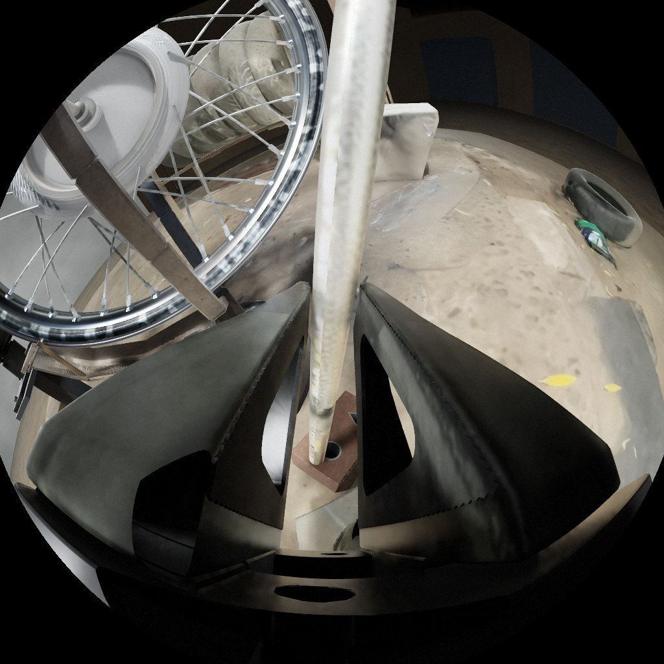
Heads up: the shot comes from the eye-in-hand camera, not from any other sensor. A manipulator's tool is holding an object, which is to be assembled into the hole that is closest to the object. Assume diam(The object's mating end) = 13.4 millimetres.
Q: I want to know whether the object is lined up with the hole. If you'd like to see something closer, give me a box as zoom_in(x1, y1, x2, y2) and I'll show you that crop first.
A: zoom_in(270, 410, 370, 510)
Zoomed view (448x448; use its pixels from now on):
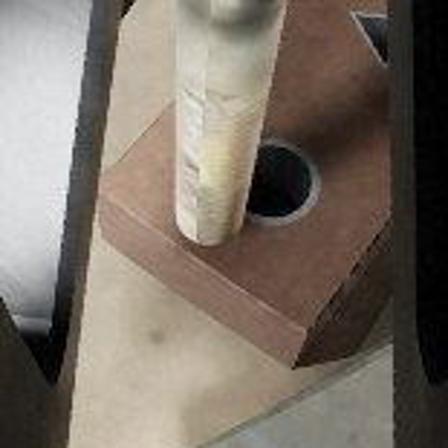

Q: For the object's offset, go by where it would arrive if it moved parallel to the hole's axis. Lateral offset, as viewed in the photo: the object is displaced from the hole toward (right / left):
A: Left

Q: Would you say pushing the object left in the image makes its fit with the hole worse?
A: Yes

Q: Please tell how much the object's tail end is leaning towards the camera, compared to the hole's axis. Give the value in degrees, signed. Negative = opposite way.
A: 5

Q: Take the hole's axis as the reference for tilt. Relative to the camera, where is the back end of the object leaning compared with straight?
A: Toward the camera

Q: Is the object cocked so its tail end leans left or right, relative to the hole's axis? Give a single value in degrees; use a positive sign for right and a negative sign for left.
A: 1

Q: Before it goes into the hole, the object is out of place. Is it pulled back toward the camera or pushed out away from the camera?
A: Pulled back

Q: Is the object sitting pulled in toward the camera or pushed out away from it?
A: Pulled in toward the camera, 10 mm.
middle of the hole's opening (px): (271, 181)
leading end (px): (209, 213)
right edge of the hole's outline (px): (311, 186)
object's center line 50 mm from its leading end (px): (220, 129)
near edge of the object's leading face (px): (204, 245)
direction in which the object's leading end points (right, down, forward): [-0.09, 0.71, 0.70]
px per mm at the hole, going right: 4.9
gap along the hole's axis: 1 mm
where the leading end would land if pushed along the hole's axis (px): (209, 215)
